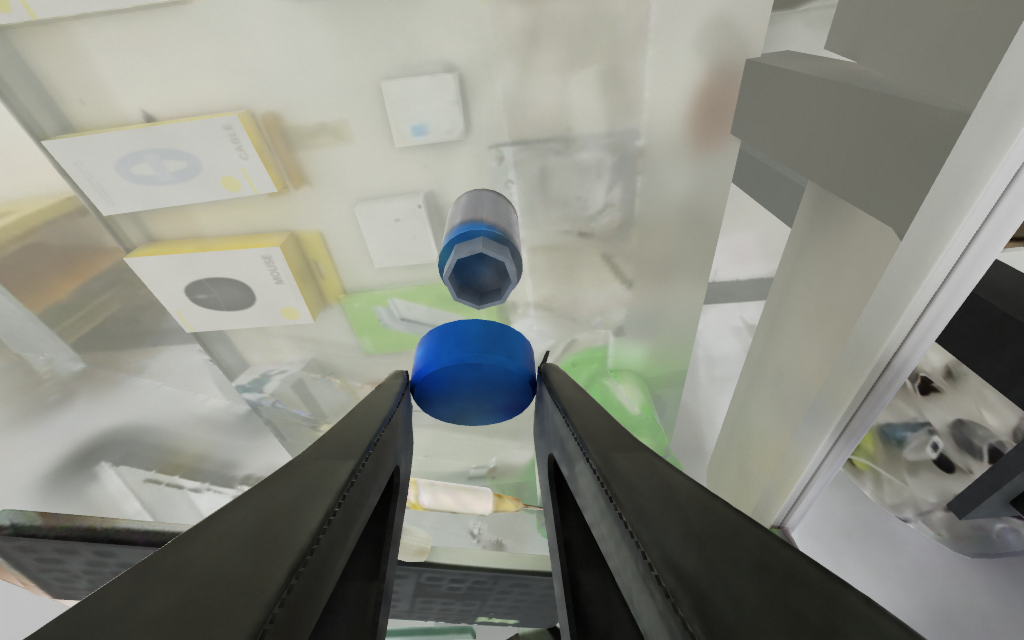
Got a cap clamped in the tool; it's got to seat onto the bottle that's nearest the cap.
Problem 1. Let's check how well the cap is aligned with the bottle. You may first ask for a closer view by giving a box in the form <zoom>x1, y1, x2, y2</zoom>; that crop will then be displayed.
<zoom>360, 240, 620, 500</zoom>
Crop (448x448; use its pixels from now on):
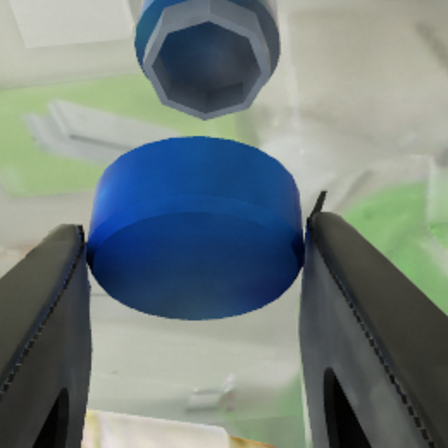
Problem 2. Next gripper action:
Tilt the cap's back end 9 degrees toward the camera, pivoting on its leading end. Then push it straight on.
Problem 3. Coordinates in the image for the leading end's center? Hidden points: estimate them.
[198, 204]
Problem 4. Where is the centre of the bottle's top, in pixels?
[206, 69]
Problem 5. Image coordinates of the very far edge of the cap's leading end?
[194, 260]
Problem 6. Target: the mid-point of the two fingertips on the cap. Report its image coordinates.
[198, 255]
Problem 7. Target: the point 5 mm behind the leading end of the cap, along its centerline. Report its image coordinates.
[197, 237]
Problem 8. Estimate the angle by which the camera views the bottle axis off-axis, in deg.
33
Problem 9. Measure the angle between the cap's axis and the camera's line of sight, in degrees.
53
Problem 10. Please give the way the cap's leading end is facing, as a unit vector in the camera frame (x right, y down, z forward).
[-0.04, -0.74, 0.67]
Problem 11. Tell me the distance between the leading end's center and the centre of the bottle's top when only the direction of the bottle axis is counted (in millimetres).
31.5
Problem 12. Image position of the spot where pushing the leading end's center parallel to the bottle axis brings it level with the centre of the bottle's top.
[205, 68]
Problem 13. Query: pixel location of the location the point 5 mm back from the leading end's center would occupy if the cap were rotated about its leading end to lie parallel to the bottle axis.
[196, 233]
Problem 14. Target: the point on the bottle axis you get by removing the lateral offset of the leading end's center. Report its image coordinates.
[199, 206]
